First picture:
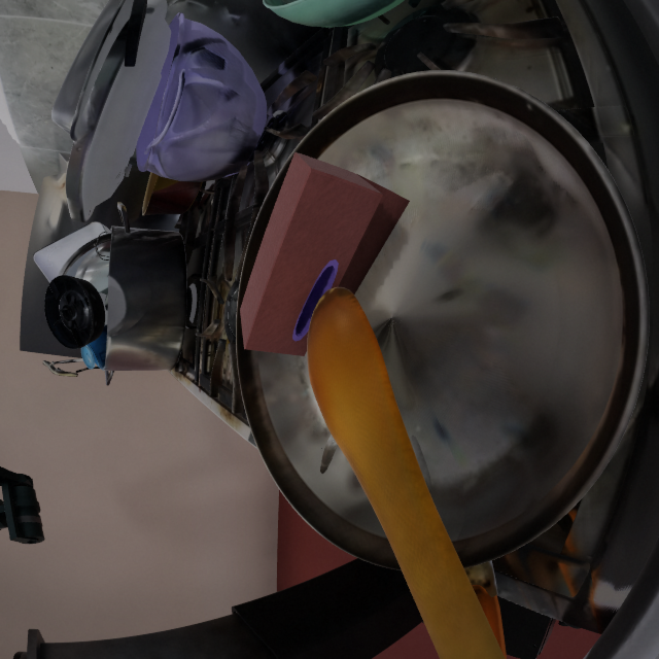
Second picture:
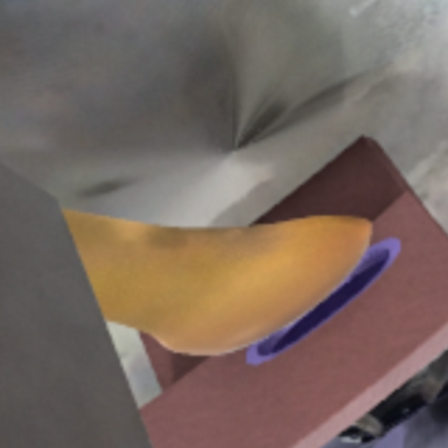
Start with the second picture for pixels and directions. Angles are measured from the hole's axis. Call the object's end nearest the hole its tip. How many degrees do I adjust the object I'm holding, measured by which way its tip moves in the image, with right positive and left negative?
-4°
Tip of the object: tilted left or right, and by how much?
Right by 4°
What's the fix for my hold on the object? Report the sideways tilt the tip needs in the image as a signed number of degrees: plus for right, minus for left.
-4°
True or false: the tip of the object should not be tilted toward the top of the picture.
True
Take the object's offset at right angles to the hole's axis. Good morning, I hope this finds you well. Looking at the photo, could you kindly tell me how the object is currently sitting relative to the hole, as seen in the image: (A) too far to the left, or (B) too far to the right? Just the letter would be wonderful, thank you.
B
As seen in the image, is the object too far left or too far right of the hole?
Too far right
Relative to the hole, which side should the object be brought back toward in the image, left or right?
Left
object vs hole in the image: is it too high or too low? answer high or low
high
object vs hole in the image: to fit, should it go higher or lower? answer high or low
low
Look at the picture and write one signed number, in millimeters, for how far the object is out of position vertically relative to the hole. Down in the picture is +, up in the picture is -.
-1.5 mm
